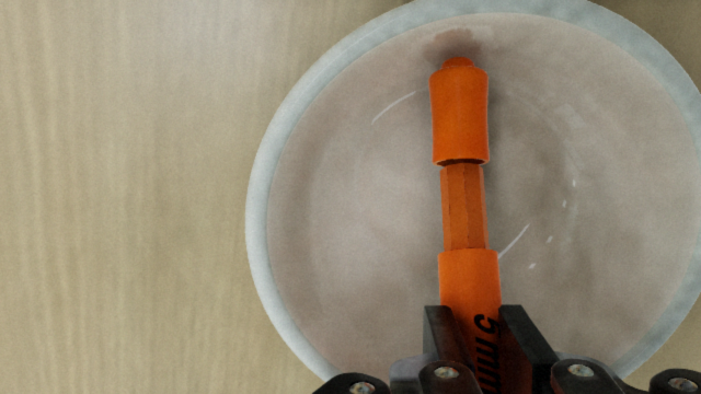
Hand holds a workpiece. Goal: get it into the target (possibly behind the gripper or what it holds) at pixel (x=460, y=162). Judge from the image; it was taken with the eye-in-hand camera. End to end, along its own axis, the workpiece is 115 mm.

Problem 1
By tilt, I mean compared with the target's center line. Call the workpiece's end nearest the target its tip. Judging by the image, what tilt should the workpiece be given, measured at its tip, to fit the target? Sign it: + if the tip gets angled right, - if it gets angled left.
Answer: 2°
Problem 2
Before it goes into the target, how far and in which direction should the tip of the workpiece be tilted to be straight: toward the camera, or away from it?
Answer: 10° toward the camera
